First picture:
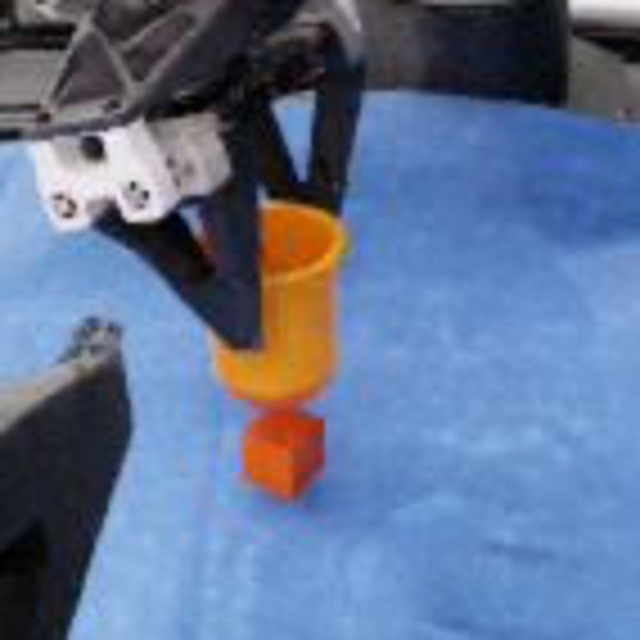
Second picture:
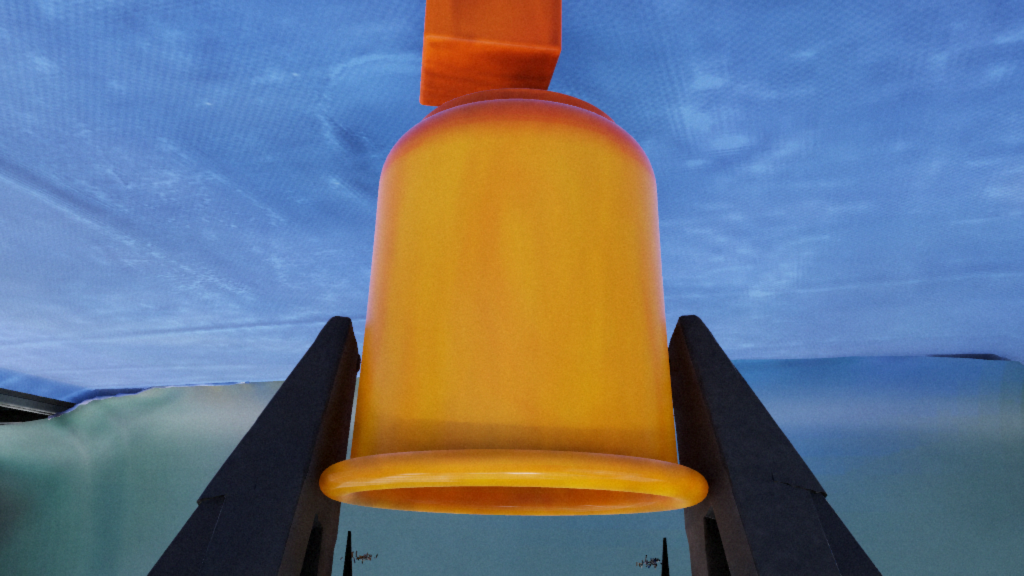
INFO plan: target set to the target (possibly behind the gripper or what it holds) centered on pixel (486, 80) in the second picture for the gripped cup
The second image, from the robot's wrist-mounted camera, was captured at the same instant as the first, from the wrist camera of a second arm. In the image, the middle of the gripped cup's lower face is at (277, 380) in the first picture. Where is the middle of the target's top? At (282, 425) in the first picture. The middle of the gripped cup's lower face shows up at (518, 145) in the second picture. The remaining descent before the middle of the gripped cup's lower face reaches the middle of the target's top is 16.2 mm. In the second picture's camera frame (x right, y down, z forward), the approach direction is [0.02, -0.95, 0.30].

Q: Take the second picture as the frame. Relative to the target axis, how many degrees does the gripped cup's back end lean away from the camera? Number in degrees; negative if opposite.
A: -2

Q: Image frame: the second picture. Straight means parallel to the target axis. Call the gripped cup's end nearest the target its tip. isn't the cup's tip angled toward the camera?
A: no

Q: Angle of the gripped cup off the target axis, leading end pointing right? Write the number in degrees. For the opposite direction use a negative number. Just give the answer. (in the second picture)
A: 0

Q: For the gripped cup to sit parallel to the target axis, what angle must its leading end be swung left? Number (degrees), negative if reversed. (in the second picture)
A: 0

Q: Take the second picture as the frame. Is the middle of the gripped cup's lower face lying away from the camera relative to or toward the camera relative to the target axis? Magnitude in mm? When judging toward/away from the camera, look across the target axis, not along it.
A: toward, 4.6 mm

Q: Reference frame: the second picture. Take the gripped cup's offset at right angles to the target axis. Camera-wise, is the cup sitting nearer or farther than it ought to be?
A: nearer

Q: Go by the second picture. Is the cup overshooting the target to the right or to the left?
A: right
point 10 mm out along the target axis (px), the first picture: (281, 405)
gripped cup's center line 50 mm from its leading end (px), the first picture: (268, 271)
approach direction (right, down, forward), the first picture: [-0.01, 0.76, 0.66]
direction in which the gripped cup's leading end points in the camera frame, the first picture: [0.01, 0.77, 0.64]
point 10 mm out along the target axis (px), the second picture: (484, 126)
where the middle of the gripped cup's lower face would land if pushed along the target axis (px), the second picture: (520, 68)
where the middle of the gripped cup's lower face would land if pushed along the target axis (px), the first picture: (278, 412)
